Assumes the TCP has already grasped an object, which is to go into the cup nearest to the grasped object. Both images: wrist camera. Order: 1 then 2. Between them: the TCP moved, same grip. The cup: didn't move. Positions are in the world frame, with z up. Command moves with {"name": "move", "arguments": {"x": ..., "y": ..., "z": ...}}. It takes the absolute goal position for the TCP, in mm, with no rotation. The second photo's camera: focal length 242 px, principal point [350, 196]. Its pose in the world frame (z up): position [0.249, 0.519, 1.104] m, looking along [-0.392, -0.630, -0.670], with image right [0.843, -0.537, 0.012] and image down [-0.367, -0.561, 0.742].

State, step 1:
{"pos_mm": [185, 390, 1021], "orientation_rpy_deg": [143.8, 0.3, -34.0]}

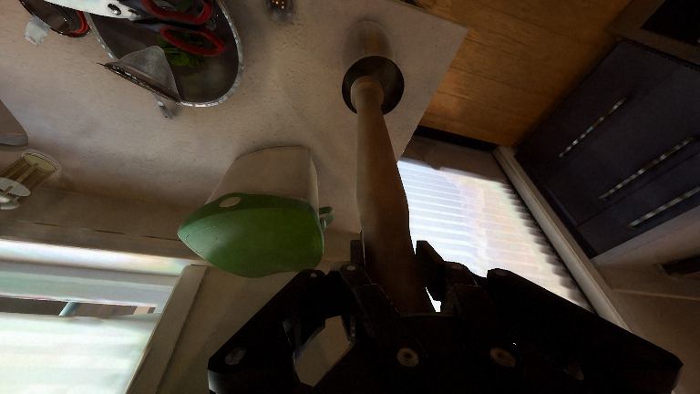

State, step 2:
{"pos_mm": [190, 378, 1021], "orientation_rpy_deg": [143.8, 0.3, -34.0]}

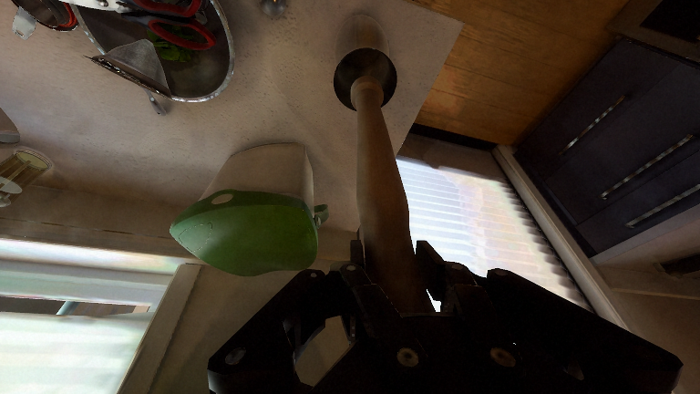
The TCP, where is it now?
[190, 378, 1021]

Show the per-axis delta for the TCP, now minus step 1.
[5, -12, 0]
